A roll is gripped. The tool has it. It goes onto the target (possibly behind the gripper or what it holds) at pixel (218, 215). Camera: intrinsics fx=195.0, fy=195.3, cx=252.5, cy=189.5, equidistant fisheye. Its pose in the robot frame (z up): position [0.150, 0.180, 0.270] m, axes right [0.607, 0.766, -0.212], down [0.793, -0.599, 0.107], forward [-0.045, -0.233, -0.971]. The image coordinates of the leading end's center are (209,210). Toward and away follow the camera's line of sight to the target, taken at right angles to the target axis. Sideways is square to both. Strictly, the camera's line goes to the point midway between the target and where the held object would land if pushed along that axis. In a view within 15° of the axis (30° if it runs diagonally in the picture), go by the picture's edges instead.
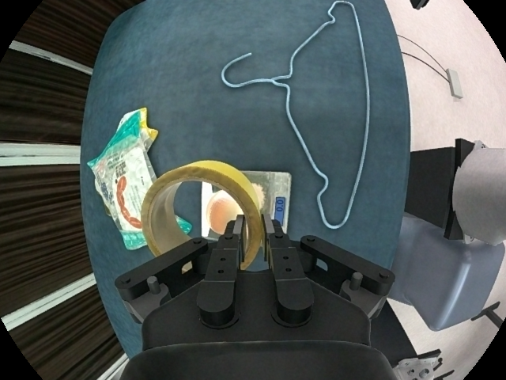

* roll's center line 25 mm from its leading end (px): (204,219)
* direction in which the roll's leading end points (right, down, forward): [0.00, -0.23, 0.97]
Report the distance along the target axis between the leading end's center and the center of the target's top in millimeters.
Can't tell exactly from this far: about 19 to 43 mm. A closer look would settle it.
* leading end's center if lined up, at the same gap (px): (210,220)
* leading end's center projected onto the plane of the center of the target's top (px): (218,206)
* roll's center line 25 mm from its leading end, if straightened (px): (198,215)
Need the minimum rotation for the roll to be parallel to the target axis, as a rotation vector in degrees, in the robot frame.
[5, -13, 0]
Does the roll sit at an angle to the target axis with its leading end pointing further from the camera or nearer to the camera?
further
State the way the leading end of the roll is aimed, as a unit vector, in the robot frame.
[-0.23, -0.09, -0.97]
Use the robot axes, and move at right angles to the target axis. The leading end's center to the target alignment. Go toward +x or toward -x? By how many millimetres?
9.0 mm +x
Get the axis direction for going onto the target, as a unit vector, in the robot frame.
[0.00, 0.00, -1.00]
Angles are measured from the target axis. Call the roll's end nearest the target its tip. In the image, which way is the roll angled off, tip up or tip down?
Tip up
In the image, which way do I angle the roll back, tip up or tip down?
Tip down
